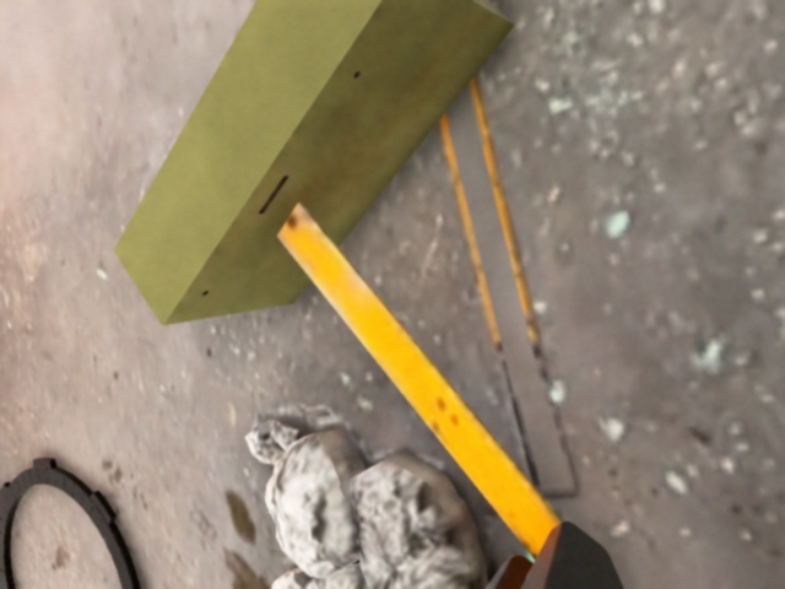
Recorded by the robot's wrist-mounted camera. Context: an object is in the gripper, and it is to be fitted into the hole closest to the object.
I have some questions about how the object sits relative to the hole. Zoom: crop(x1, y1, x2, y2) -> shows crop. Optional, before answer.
crop(190, 120, 440, 370)
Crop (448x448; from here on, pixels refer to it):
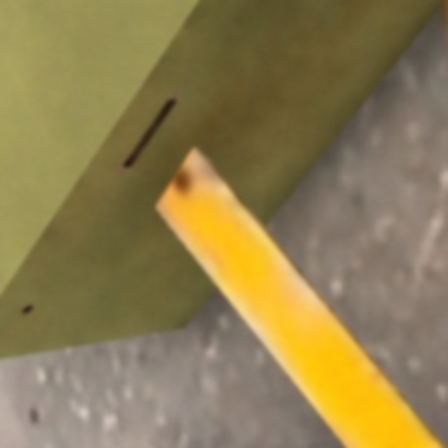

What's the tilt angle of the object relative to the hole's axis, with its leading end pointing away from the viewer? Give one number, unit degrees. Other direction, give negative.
-1

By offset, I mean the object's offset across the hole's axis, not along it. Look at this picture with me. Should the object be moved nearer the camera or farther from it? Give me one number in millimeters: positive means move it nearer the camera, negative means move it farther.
+4.6 mm

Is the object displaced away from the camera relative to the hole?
Yes

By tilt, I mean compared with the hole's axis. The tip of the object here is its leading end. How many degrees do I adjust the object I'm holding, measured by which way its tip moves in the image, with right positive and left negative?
2°

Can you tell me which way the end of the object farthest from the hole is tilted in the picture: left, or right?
Right
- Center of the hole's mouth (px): (149, 133)
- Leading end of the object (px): (175, 176)
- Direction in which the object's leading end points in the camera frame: [-0.62, -0.73, 0.28]
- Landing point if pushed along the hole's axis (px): (155, 151)
